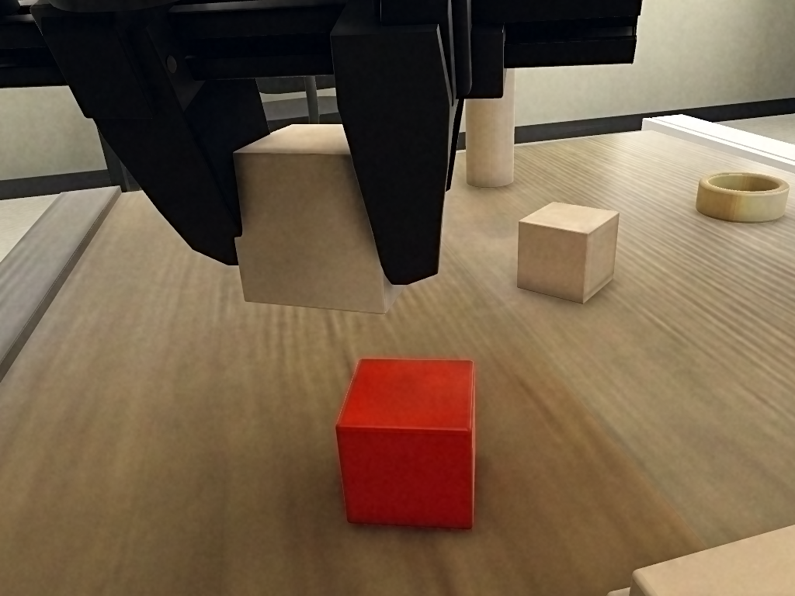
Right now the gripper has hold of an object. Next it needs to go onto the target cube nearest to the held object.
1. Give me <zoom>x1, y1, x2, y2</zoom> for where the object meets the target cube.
<zoom>130, 80, 610, 560</zoom>
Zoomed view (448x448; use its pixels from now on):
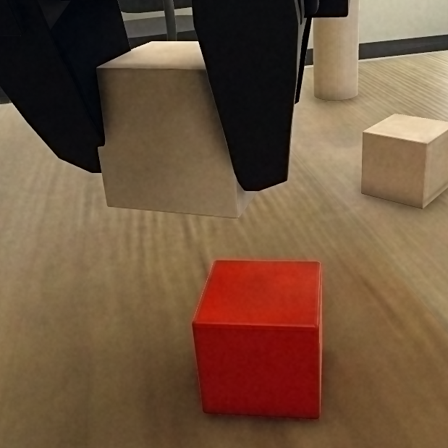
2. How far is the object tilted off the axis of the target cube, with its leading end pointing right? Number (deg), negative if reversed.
-1
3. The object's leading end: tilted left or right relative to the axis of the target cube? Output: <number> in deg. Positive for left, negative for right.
1
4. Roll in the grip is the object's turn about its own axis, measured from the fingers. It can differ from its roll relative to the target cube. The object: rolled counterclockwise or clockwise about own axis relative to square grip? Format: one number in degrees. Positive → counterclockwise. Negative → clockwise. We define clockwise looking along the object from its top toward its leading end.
-6
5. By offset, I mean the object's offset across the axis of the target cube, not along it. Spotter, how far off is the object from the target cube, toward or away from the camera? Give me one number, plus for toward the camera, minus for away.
+2.9 mm
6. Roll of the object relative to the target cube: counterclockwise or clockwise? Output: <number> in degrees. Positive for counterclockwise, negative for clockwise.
-10
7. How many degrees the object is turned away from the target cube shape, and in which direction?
10° clockwise
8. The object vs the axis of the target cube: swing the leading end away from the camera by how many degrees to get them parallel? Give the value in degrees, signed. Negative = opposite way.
1
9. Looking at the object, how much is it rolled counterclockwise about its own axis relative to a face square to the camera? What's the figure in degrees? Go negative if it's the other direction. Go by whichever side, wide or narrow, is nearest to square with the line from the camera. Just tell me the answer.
-24
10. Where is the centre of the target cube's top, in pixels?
[260, 289]
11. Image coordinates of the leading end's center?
[197, 185]
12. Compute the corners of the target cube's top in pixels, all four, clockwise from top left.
[212, 257], [321, 259], [319, 327], [189, 323]
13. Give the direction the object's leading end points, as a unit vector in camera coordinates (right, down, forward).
[0.05, 0.91, 0.41]
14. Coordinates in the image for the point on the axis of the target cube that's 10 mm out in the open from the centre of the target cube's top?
[258, 253]
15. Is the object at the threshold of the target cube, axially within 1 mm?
no
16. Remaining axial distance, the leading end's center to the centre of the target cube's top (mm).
30.0 mm
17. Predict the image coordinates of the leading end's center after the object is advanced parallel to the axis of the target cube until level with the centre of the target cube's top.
[209, 300]
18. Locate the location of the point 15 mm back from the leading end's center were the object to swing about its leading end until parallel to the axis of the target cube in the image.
[190, 119]
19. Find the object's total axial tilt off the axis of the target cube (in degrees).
1
